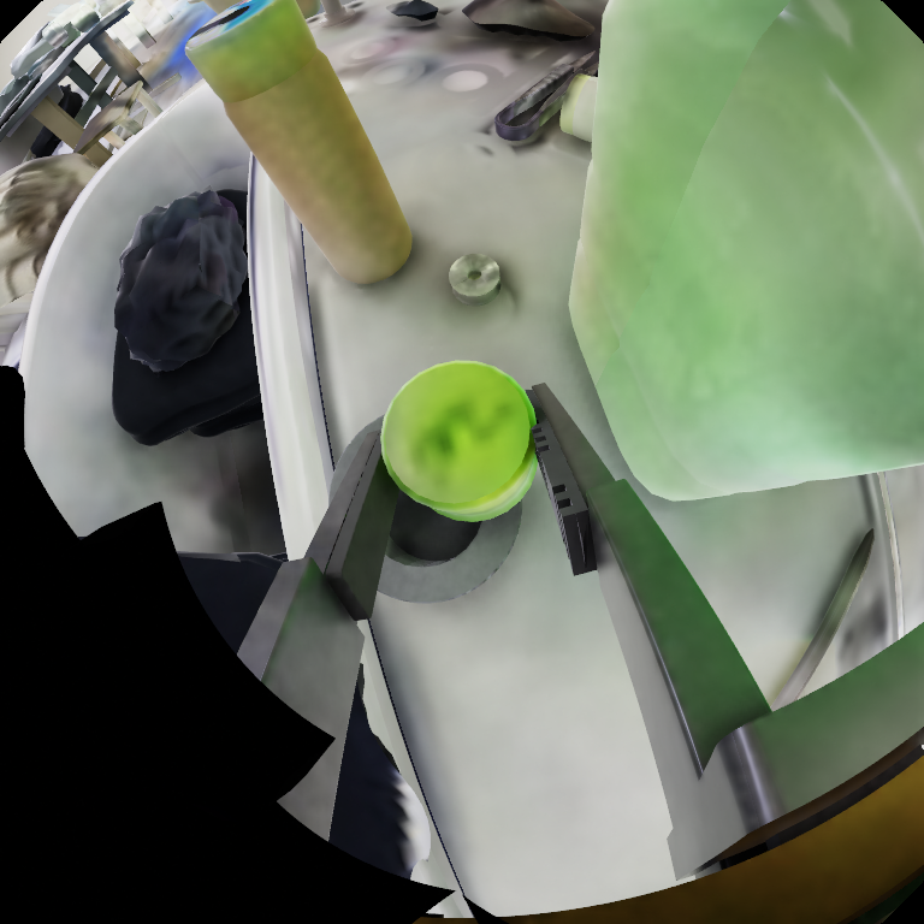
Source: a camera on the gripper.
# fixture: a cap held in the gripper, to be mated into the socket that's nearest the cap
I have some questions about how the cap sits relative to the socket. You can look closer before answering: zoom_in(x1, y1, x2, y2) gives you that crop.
zoom_in(310, 250, 720, 660)
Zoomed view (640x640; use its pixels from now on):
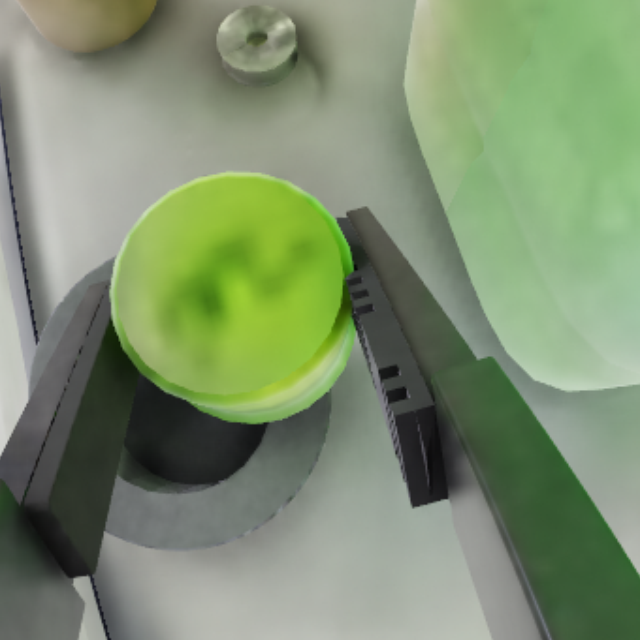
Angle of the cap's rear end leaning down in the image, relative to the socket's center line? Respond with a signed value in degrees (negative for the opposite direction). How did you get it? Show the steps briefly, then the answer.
Leading end at [253, 321]
30 mm back along its center line: [215, 277]
If it were straight, that would be at [227, 288]
The difference has a component of 11.1 px up in the image
At about 7.13 px/mm, that's 11.1 / 7.13 = 1.6 mm
Its rear end leans asin(1.6 / 30) = 3° that way, so its leading end points down in the image
Answer: -3
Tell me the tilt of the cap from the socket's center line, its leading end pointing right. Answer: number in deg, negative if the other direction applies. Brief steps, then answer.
Leading end at [253, 321]
30 mm back along its center line: [215, 277]
If it were straight, that would be at [227, 288]
The difference has a component of 11.7 px left
At about 7.22 px/mm, that's 11.7 / 7.22 = 1.6 mm
Its rear end leans asin(1.6 / 30) = 3° that way, so its leading end points right
Answer: 3
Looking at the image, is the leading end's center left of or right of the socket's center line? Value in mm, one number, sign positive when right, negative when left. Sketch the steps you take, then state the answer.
Leading end at [253, 321], socket at [171, 394]
Gap along the axis ≈ 3.5 mm
Pushed straight in, it lands at [255, 324]
Its miss has a component of 84.0 px right
Scale that way ≈ 5.31 px/mm
Offset = 84.0 / 5.31 = 15.8 mm
Answer: 15.8
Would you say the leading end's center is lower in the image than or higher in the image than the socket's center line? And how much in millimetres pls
higher, 13.0 mm
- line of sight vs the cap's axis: 15°
